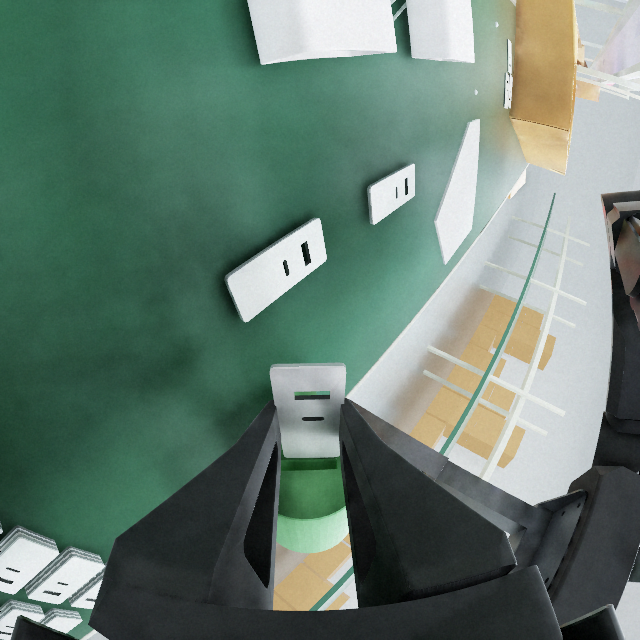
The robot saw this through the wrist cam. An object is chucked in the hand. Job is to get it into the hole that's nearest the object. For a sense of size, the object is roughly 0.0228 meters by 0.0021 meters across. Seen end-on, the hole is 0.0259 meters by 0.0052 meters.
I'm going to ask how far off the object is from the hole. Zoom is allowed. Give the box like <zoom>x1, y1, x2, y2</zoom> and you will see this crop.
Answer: <zoom>230, 330, 410, 510</zoom>
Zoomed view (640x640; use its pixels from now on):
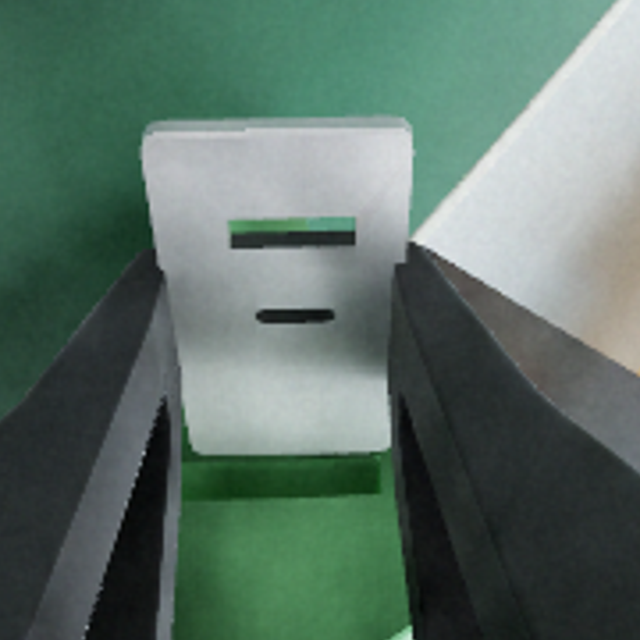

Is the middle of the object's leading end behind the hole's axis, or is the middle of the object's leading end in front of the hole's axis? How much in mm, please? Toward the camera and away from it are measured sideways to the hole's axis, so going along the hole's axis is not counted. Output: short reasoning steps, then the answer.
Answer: Leading end at (292, 447), hole at (268, 480)
Gap along the axis ≈ 2.7 mm
Pushed straight in, it lands at (292, 458)
Its miss has a component of 20.5 px away from the viewer
Scale that way ≈ 7.21 px/mm
Offset = 20.5 / 7.21 = 2.8 mm
So: Behind, 2.8 mm

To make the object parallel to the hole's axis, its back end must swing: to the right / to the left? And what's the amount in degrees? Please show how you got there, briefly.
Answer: Leading end at (292, 447)
50 mm back along its center line: (276, 134)
If it were straight, that would be at (285, 129)
The difference has a component of 9.5 px to the left
At about 12.03 px/mm, that's 9.5 / 12.03 = 0.8 mm
Its back end leans asin(0.8 / 50) = 1° that way, so its leading end points to the right
So: Right, 1 degree

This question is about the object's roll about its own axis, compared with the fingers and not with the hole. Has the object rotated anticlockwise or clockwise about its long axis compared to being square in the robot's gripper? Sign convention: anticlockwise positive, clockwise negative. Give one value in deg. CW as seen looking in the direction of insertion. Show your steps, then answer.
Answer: Across its leading end, its midline runs from (193, 447) to (390, 443)
Square in the fingers, that would run from (193, 448) to (390, 443)
So it's rolled about 0°
So: 0

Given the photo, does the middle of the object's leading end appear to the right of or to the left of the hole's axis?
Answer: Right

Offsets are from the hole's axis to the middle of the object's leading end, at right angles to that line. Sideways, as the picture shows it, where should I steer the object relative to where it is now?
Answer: Further left
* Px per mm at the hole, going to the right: 8.7
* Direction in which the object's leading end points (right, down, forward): [0.01, 0.82, 0.57]
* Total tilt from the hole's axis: 1 degree
